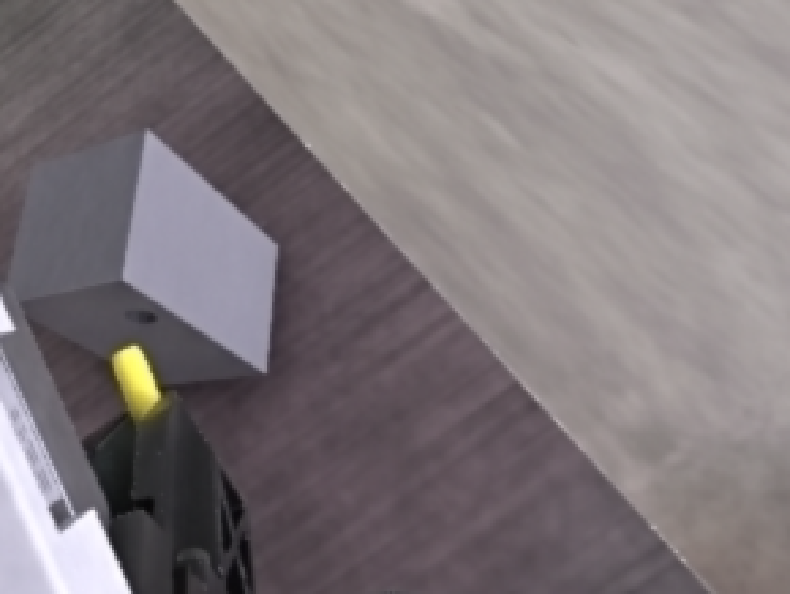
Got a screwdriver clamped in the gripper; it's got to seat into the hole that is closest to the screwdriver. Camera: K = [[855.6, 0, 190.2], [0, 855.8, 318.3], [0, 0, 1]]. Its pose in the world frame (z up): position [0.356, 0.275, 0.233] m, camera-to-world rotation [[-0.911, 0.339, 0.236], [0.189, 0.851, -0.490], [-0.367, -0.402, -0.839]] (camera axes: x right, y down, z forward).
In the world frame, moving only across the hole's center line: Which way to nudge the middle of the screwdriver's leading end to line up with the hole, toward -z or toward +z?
-z
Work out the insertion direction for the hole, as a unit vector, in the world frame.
[-0.32, -0.95, 0.00]
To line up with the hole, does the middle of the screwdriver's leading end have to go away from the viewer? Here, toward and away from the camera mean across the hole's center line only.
Yes
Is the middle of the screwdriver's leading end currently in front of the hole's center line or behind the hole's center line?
In front
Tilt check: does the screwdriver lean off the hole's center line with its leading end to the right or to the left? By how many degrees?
Left, 30°
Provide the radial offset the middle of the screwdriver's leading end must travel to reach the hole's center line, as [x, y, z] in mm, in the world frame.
[3.0, -1.0, -11.3]
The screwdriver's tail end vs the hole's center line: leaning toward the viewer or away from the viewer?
Away
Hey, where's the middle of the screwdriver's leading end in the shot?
[125, 351]
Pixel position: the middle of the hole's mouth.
[140, 316]
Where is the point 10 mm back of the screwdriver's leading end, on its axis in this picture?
[139, 388]
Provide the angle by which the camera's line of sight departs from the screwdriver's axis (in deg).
80°
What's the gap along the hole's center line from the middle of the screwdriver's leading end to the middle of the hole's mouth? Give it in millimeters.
15 mm
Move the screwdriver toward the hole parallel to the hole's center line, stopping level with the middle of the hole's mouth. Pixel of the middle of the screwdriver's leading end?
[133, 298]
